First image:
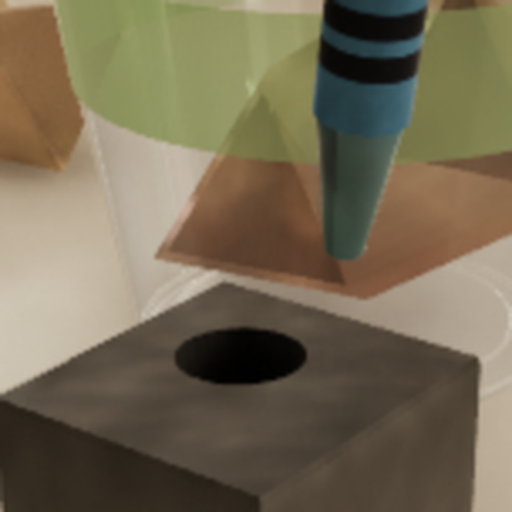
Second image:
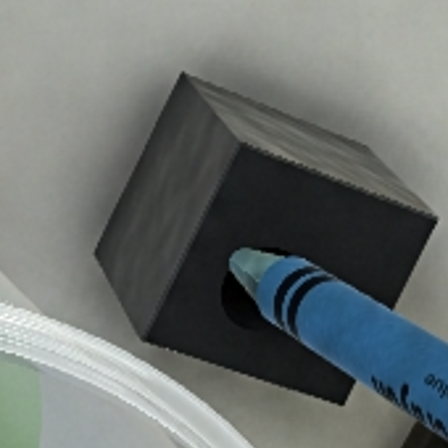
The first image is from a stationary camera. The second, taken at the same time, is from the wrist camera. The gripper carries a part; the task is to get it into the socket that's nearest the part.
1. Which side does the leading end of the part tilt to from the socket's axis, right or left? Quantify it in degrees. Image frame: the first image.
5.7° left
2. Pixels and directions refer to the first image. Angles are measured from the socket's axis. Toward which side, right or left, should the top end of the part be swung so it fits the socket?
left
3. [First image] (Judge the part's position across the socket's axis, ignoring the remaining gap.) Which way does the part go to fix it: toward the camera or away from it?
Toward the camera, 3.7 mm.
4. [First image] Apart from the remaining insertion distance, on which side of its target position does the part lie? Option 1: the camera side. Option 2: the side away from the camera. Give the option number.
2
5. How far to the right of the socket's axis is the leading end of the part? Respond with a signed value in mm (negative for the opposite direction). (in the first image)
+8.7
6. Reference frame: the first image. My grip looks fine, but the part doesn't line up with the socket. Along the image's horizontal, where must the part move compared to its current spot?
To the left of it.
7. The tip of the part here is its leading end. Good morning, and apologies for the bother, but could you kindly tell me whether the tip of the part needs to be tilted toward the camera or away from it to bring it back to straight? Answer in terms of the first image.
Toward
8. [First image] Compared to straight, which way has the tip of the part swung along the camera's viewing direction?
Away from the camera
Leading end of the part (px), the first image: [343, 253]
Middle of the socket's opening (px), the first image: [240, 355]
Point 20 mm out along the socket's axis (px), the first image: [234, 122]
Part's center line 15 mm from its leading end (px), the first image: [365, 86]
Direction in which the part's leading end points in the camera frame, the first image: [-0.08, 0.76, 0.65]
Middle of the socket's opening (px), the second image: [264, 289]
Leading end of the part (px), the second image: [241, 261]
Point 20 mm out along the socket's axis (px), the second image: [316, 362]
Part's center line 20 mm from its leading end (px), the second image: [317, 309]
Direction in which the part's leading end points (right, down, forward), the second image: [-0.45, -0.13, 0.88]
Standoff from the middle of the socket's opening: 7.5 mm
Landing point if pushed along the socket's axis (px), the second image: [223, 236]
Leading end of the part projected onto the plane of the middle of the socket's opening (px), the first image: [342, 335]
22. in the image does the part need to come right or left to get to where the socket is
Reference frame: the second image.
right
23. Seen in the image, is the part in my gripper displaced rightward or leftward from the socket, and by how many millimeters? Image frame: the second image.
Leftward, 5.1 mm
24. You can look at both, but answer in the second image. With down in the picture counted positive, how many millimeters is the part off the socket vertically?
-7.9 mm
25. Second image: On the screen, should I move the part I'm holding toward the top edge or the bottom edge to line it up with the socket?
bottom
